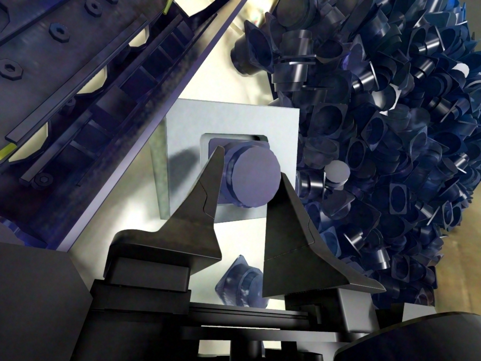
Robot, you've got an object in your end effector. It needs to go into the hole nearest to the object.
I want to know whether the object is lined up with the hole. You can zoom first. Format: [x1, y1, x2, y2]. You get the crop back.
[160, 90, 310, 240]
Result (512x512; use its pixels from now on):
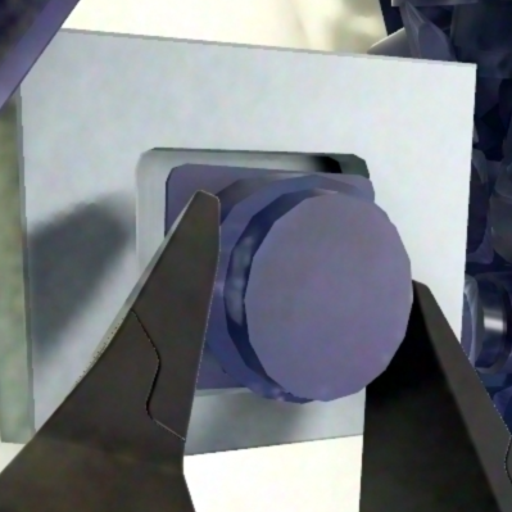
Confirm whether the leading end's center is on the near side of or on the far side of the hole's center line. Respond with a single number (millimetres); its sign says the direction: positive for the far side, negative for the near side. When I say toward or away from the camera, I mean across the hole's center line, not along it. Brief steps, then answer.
Leading end at (269, 278), hole at (258, 274)
Gap along the axis ≈ 1.0 mm
Pushed straight in, it lands at (267, 278)
Its miss has a component of 10.0 px to the far side
Scale that way ≈ 4.65 px/mm
Offset = 10.0 / 4.65 = 2.2 mm
Answer: 2.2
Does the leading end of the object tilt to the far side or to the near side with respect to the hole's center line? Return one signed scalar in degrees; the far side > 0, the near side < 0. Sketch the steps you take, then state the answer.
If it were straight, the object would be seen about 21° from end-on
It's seen about 22° from end-on
Its rear end leans 22 - 21 = 1° to the far side, so its leading end points to the near side
Answer: -1
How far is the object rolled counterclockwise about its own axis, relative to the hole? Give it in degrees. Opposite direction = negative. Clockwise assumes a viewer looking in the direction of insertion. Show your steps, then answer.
Across its leading end, its midline runs from (264, 383) to (274, 169)
Matched to the hole, that would run from (267, 383) to (270, 169)
So it's rolled about 2° clockwise
Answer: -2
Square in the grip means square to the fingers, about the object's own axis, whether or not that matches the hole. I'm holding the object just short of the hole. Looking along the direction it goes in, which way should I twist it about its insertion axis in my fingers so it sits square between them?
Clockwise
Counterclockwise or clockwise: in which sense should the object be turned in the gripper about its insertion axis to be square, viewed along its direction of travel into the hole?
Clockwise
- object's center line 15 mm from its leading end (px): (298, 288)
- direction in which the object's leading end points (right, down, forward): [-0.37, -0.15, 0.92]
